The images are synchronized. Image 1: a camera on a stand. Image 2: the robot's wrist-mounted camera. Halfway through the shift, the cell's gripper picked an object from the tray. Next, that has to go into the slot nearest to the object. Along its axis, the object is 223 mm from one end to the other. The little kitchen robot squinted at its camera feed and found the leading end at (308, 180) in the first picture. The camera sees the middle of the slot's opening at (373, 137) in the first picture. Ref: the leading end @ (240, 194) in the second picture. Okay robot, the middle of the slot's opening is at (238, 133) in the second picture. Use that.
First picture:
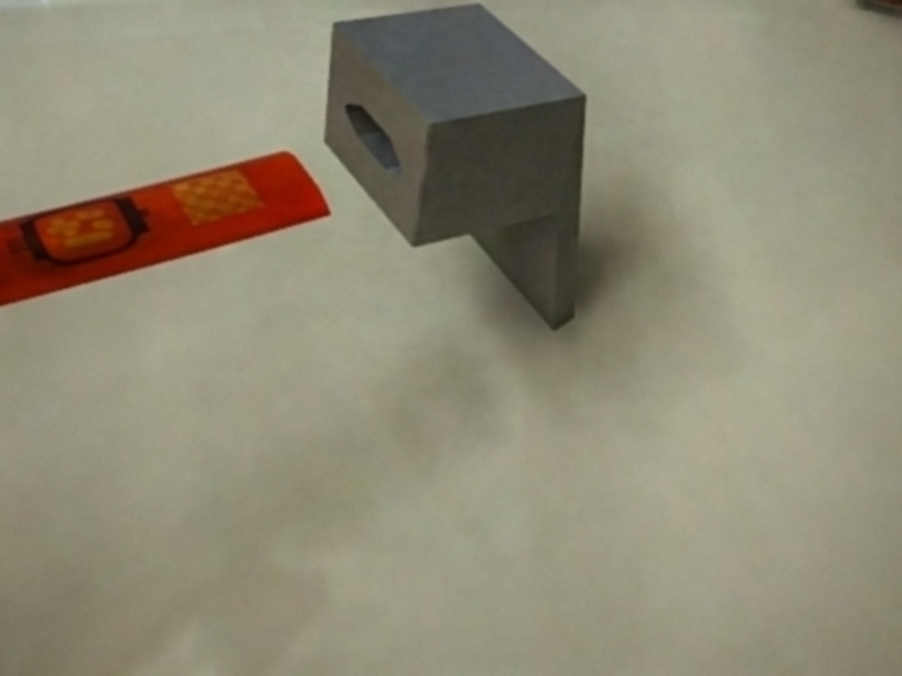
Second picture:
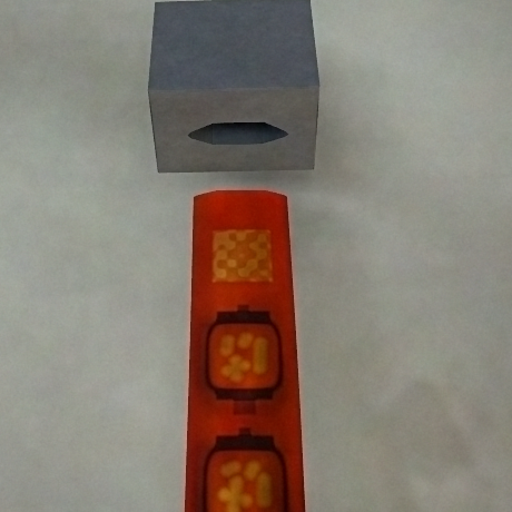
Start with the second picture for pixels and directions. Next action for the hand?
Swing the object's tail end 4° nearer to the camera, pivoting on its leading end. Move the object 7.0 mm nearer to the camera. Then push it straight in.
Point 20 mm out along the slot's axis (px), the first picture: (278, 154)
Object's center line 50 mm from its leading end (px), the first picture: (47, 248)
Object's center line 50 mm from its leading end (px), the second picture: (243, 390)
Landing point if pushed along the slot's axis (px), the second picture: (239, 153)
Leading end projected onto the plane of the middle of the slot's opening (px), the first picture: (370, 167)

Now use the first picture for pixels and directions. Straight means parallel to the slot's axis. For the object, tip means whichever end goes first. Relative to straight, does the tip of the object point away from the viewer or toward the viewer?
toward

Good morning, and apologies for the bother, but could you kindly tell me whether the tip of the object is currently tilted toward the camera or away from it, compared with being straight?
Toward
